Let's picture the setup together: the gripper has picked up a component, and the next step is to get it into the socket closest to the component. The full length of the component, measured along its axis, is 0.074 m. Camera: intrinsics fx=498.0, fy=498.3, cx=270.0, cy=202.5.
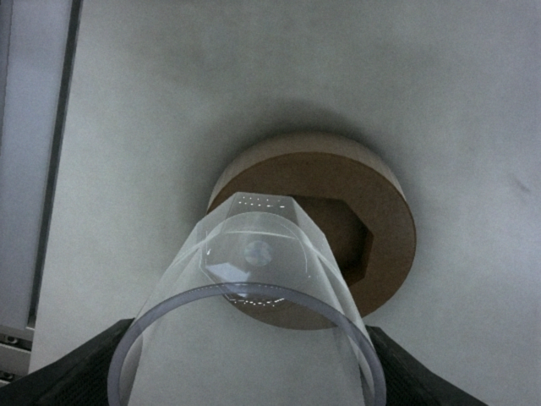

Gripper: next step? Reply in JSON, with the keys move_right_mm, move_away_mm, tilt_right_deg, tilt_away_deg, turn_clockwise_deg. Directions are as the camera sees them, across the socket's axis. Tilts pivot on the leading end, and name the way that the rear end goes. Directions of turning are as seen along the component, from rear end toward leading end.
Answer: {"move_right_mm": 18.6, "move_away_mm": 7.5, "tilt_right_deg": -1, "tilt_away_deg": 7, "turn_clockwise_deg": 0}
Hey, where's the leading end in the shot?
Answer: (258, 251)
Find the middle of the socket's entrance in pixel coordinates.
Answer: (307, 251)
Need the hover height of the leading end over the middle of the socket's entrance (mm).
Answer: 11.9 mm
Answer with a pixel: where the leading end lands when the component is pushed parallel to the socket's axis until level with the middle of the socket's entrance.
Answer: (260, 234)
